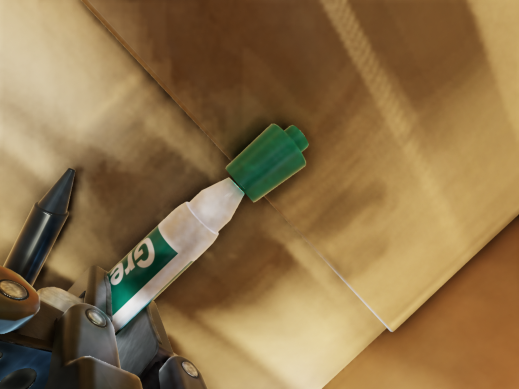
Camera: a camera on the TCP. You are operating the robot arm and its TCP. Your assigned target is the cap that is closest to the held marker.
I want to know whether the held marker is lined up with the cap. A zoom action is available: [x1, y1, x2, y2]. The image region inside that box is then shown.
[140, 120, 290, 270]
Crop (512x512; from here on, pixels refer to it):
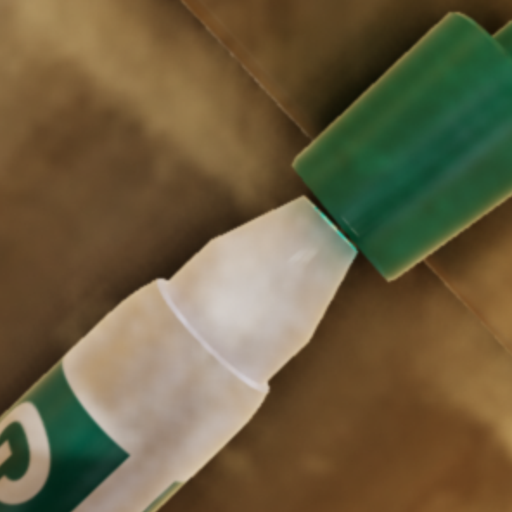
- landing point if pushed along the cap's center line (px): [336, 219]
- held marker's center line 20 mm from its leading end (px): [189, 358]

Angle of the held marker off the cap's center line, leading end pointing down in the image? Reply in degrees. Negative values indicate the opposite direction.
-4.1
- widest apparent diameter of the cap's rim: 140 px
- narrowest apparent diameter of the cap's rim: 3 px
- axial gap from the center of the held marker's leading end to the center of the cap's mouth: 1 mm
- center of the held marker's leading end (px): [330, 223]
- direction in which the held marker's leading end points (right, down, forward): [0.72, -0.69, 0.00]

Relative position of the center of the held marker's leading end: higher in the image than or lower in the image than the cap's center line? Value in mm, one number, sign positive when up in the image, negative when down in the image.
1
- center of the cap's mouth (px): [340, 223]
